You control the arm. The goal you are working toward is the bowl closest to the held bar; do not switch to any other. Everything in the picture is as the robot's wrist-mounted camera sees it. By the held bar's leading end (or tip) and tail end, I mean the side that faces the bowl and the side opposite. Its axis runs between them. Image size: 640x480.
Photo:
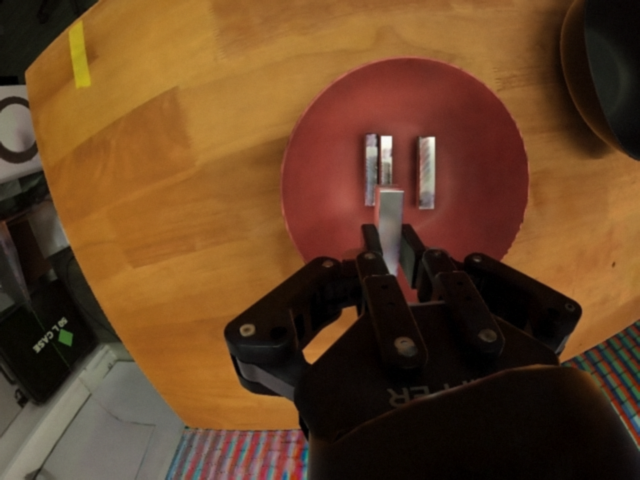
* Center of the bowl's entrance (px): (418, 194)
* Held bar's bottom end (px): (384, 232)
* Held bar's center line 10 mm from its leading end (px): (387, 238)
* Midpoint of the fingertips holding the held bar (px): (385, 239)
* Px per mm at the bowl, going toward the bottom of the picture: 1.6
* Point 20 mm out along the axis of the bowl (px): (427, 203)
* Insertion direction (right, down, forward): [0.06, -0.37, 0.93]
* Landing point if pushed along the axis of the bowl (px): (381, 225)

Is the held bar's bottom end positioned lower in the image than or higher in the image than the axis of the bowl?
Lower

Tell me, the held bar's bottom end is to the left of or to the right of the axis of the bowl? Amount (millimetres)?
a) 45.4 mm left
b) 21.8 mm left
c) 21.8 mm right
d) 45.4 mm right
b
